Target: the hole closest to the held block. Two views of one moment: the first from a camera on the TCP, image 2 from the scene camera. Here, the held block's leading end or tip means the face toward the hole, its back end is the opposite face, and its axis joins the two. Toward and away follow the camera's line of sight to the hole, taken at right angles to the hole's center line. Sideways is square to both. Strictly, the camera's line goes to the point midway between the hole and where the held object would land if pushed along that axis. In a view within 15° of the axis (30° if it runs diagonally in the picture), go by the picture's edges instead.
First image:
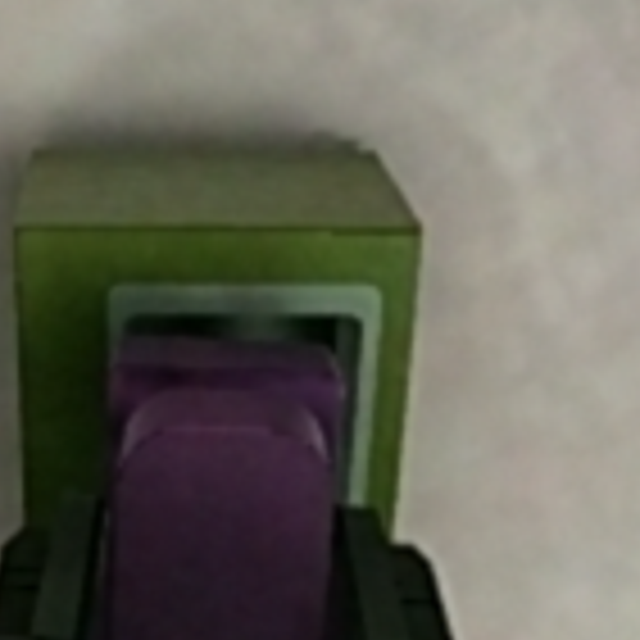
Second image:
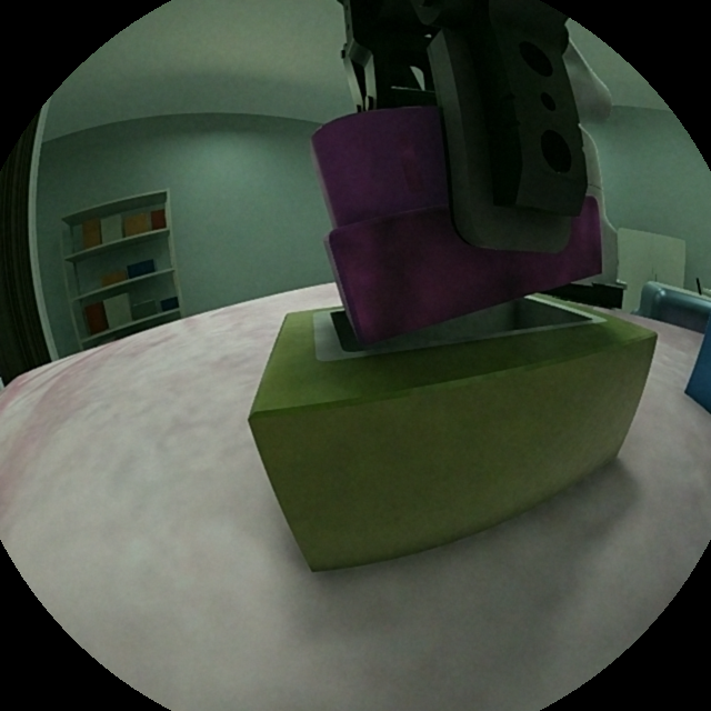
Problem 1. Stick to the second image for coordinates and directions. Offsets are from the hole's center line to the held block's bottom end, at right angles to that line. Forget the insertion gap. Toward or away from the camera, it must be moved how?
Away from the camera
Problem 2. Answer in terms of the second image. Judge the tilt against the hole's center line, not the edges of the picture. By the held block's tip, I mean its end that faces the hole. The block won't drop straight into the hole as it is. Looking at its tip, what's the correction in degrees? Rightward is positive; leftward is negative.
-7.6°
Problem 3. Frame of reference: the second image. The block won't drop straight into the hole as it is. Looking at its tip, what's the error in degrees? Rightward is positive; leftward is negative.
+7.6°
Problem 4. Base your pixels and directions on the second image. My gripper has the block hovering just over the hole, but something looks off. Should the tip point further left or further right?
Further left.
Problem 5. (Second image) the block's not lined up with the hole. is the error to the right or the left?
to the right
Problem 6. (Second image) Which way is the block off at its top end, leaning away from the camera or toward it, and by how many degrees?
Toward the camera, 8.6°
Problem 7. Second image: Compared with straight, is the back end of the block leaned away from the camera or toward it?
Toward the camera
